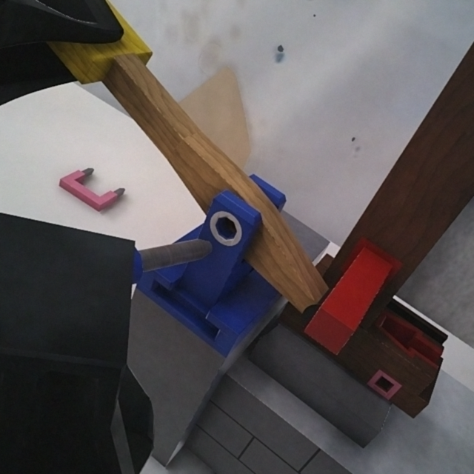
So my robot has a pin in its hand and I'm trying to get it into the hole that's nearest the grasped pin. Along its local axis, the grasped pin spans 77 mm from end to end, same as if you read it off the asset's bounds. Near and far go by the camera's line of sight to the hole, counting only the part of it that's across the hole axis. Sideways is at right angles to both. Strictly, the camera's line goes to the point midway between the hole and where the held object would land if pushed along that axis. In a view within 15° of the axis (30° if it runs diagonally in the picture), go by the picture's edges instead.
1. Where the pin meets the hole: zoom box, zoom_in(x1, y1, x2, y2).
zoom_in(130, 180, 260, 310)
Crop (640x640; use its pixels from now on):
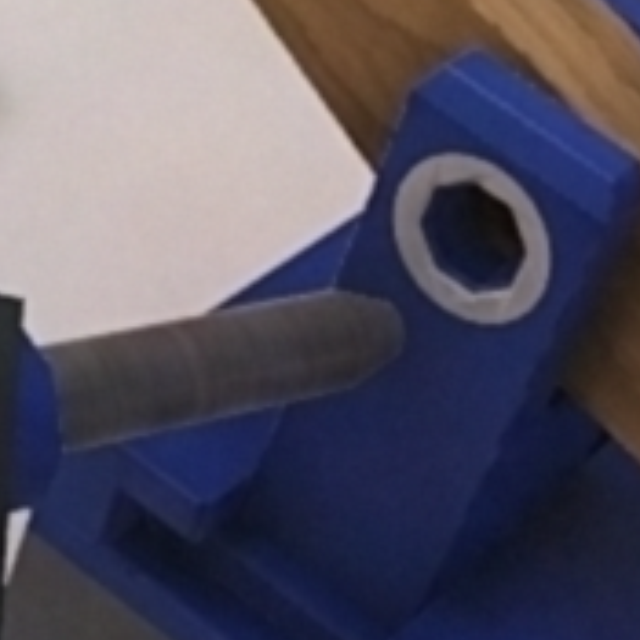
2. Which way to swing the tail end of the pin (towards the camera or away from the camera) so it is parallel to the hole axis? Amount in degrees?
8° towards
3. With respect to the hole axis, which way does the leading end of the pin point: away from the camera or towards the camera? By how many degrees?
8° towards
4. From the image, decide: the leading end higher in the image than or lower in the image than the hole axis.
lower
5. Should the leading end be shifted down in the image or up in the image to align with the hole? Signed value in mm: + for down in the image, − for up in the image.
-2.0
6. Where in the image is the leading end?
(389, 328)
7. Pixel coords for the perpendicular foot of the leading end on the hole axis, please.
(405, 286)
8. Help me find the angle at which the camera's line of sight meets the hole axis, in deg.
41
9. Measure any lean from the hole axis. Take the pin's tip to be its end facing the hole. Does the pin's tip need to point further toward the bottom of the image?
No
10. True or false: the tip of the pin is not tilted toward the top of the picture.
True
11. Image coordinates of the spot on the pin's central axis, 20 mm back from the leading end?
(179, 372)
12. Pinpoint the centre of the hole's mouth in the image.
(471, 238)
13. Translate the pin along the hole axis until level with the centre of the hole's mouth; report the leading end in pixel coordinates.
(455, 280)
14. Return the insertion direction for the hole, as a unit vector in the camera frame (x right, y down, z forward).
[0.51, -0.39, 0.76]
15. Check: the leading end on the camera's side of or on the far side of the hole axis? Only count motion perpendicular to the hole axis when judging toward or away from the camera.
far side
